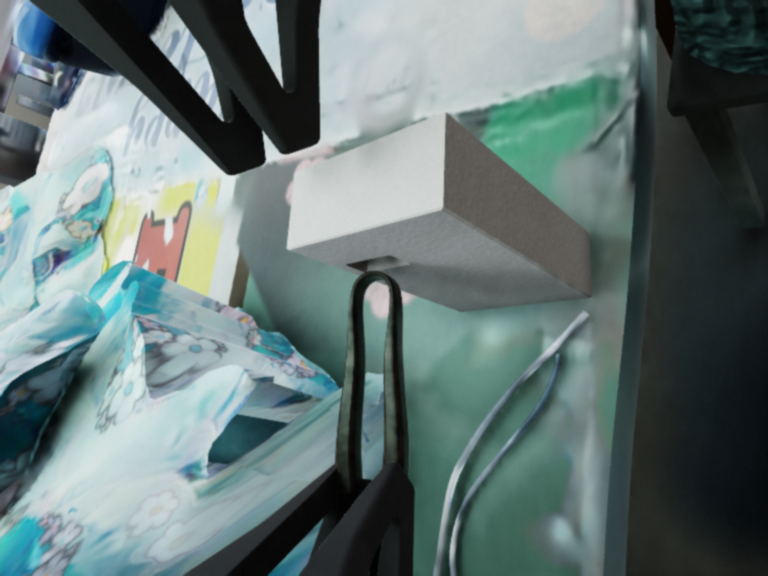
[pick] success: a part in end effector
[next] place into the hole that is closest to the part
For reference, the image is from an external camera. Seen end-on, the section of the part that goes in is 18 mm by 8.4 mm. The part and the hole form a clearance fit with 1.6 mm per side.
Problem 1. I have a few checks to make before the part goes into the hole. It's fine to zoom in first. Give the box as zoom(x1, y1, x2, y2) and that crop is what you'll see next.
zoom(210, 220, 490, 500)
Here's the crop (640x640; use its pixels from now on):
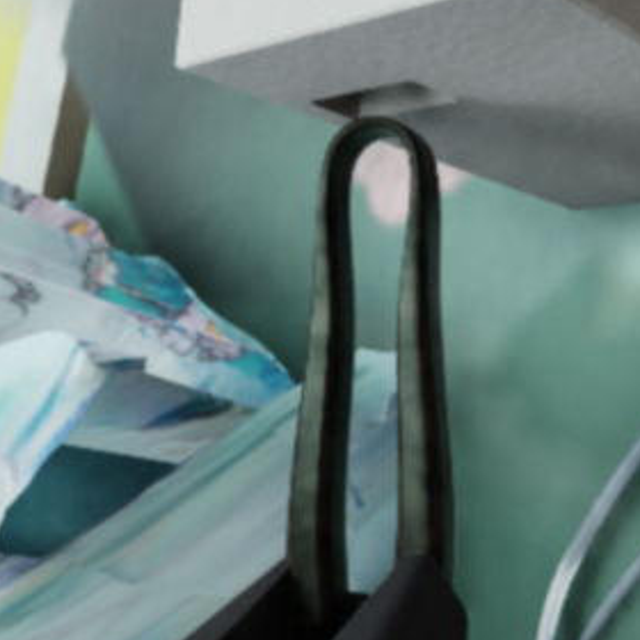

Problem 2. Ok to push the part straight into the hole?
No. Turn the part 18° counterclockwise, as seen from its back end. Then guide it straight in.

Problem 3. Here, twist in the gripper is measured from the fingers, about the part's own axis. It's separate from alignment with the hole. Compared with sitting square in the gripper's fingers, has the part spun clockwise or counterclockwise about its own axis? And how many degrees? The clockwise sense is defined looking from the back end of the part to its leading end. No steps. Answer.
11° clockwise
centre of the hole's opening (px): (382,101)
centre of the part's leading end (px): (380,120)
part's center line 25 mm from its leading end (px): (377,283)
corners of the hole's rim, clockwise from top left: (306,102), (411,79), (460,100), (356,120)
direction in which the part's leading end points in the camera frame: [0.02, -0.97, 0.22]
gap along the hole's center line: 3.0 mm
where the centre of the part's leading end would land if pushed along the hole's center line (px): (381,101)
